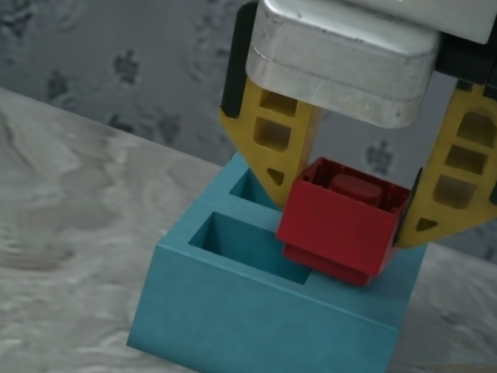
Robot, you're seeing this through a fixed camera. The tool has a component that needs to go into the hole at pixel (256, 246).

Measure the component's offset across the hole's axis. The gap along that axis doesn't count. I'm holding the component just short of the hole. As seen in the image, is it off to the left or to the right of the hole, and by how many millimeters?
To the right, 22.4 mm
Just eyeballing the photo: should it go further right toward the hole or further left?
It should go further left.
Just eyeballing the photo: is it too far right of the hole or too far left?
It's too far right.
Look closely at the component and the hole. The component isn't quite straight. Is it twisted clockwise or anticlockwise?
clockwise
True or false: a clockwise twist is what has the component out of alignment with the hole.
True
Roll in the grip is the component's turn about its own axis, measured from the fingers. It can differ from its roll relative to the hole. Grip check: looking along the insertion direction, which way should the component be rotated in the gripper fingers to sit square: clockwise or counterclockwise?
Counterclockwise
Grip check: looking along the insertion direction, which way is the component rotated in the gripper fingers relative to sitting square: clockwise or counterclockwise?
Clockwise
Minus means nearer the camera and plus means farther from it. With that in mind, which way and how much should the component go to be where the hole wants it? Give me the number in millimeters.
-5.2 mm
